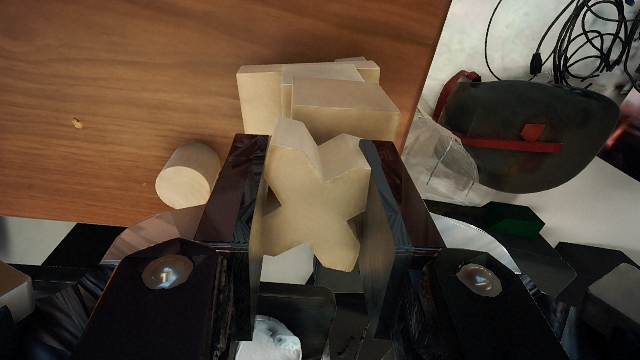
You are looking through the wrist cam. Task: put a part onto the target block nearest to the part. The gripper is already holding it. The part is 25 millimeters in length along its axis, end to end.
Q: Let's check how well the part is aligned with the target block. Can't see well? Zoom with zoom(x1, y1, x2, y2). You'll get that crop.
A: zoom(160, 10, 460, 310)
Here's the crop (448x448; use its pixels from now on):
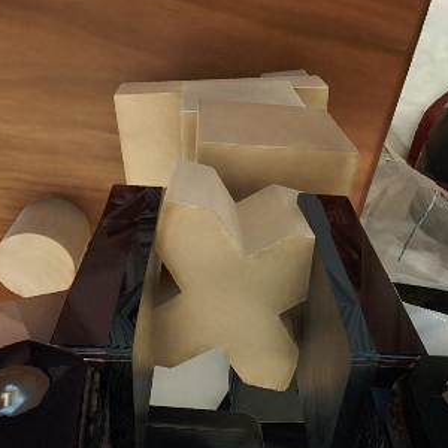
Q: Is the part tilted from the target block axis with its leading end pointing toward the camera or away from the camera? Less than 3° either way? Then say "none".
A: Away
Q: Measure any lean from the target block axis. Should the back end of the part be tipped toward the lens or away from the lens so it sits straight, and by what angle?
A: Away from the lens, 9°
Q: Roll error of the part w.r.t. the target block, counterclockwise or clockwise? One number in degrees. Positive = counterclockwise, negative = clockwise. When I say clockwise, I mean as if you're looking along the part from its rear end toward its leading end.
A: -11
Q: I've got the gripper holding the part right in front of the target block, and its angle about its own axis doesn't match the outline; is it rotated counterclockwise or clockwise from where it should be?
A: It's rotated 11° clockwise from where it should be.
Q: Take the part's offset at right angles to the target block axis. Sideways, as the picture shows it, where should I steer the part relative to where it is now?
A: Further right
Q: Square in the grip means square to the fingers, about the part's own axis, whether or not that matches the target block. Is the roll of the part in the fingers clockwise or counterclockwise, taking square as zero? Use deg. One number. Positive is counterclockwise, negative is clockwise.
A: -12
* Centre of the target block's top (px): [270, 220]
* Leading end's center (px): [224, 238]
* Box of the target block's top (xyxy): [189, 140, 362, 286]
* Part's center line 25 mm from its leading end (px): [230, 304]
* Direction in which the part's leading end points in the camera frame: [-0.06, -0.38, 0.92]
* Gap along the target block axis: 0.0054 m
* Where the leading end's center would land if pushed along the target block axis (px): [223, 224]
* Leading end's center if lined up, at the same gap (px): [274, 234]
